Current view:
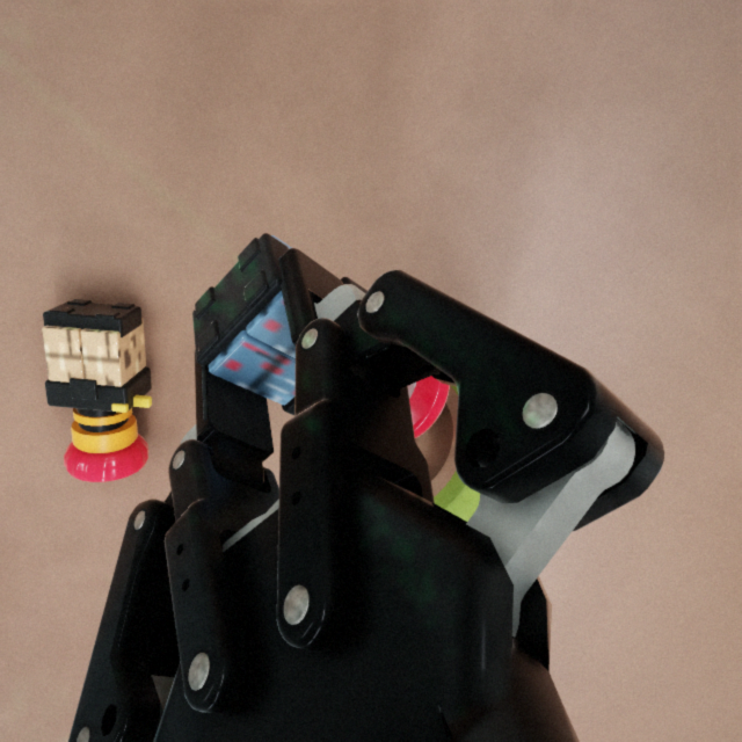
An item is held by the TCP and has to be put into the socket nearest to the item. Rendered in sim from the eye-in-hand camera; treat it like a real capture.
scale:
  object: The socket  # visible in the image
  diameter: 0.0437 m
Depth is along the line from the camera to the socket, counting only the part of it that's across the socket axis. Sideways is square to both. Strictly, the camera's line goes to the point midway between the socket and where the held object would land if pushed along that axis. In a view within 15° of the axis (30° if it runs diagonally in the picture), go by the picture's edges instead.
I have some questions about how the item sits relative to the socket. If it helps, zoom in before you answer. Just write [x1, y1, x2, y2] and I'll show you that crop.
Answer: [140, 140, 560, 560]
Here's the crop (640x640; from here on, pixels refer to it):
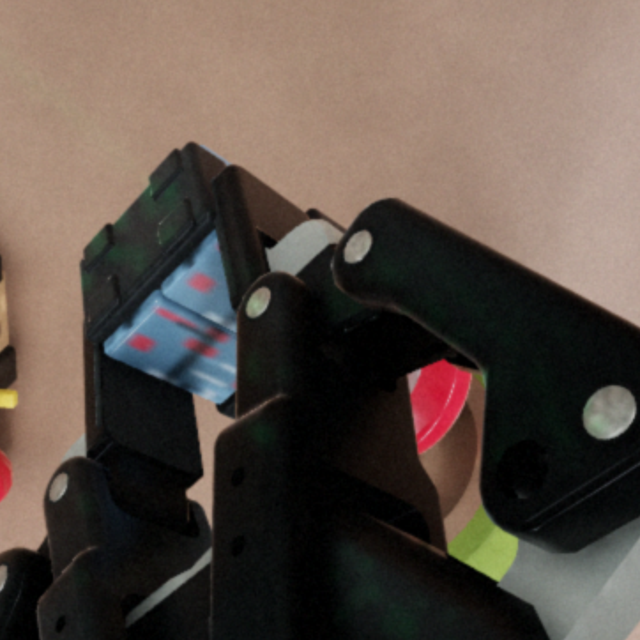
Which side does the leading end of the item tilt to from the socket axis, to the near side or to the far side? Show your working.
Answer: Leading end at [412, 388]
50 mm back along its center line: [259, 305]
If it were straight, that would be at [280, 301]
The difference has a component of 17.5 px to the far side
At about 3.19 px/mm, that's 17.5 / 3.19 = 5.5 mm
Its tail end leans asin(5.5 / 50) = 6° that way, so its leading end points to the near side
Answer: near side
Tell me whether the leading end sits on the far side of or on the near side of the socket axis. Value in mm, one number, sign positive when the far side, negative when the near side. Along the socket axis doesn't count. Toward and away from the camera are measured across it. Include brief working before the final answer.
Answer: Leading end at [412, 388], socket at [399, 455]
Gap along the axis ≈ 9.4 mm
Pushed straight in, it lands at [432, 401]
Its miss has a component of 0.3 px to the near side
Scale that way ≈ 3.19 px/mm
Offset = 0.3 / 3.19 = 0.1 mm
Answer: -0.1
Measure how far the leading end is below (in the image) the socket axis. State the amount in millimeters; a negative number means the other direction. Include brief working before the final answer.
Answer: Leading end at [412, 388], socket at [399, 455]
Gap along the axis ≈ 9.4 mm
Pushed straight in, it lands at [432, 401]
Its miss has a component of 63.7 px toward the top of the picture
Scale that way ≈ 4.02 px/mm
Offset = 63.7 / 4.02 = 15.8 mm
Answer: -15.8
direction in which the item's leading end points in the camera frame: [0.67, 0.37, 0.64]
